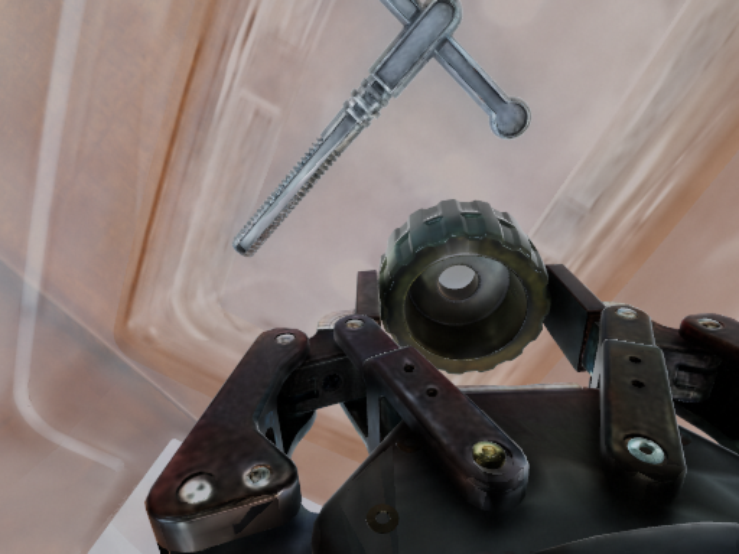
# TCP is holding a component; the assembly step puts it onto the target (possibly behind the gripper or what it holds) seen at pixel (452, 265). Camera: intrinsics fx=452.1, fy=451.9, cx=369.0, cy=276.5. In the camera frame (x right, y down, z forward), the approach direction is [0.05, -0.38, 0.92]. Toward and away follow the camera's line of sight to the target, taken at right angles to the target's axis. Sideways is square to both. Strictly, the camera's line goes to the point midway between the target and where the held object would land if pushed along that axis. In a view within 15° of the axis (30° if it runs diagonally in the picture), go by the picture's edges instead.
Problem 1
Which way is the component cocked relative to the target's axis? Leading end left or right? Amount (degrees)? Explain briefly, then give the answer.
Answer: Leading end at (455, 271)
20 mm back along its center line: (461, 296)
If it were straight, that would be at (462, 291)
The difference has a component of 2.5 px left
At about 2.84 px/mm, that's 2.5 / 2.84 = 0.9 mm
Its rear end leans asin(0.9 / 20) = 3° that way, so its leading end points right
Answer: right, 3°
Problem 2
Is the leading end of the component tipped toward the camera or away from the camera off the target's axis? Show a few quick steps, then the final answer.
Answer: If it were straight, the component would be seen about 23° from end-on
It's seen about 28° from end-on
Its rear end leans 28 - 23 = 5° away from the camera, so its leading end points toward the camera
Answer: toward
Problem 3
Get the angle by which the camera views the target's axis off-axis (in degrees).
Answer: 22°
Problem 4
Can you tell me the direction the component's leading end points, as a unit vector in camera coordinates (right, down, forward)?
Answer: [0.06, -0.47, 0.88]
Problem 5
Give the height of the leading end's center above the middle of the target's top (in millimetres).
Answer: 6.6 mm
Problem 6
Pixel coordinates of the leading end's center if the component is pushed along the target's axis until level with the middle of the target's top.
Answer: (453, 265)
